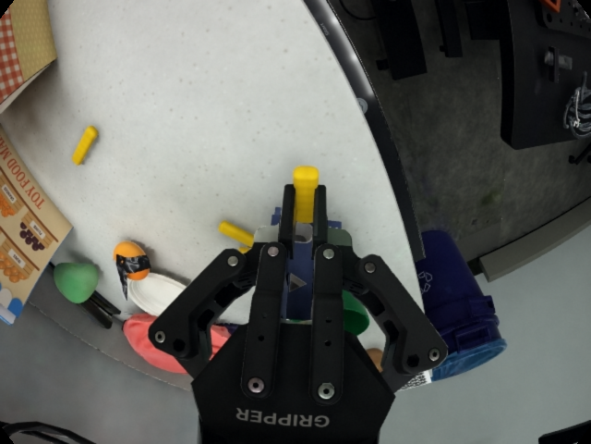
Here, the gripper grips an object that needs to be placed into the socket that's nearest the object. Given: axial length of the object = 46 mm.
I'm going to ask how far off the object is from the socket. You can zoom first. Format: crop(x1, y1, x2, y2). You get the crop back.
crop(240, 170, 340, 270)
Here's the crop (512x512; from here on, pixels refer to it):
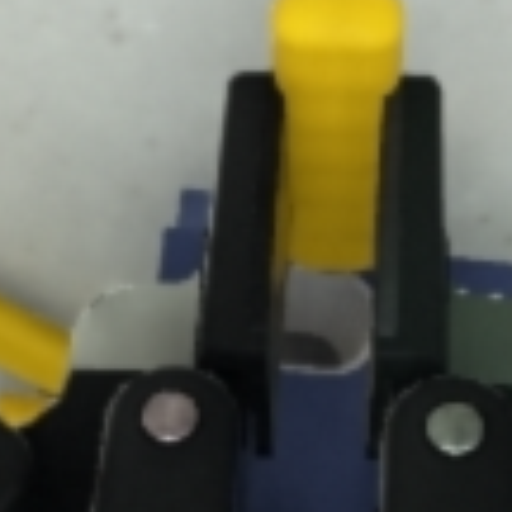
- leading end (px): (334, 250)
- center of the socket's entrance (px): (304, 318)
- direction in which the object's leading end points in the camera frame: [0.02, 0.55, 0.84]
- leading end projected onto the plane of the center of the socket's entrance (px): (330, 259)

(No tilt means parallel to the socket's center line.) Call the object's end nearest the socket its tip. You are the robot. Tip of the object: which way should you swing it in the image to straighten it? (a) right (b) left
b

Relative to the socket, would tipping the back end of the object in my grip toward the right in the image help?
Yes

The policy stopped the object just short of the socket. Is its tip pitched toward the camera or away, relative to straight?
Its tip is pitched toward the camera.

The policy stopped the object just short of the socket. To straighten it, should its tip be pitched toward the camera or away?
Its tip should be pitched away from the camera.

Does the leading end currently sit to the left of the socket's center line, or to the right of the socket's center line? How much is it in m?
0.0006 m right

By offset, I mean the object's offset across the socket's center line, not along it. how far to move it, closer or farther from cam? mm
closer, 8.8 mm

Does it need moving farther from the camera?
No.
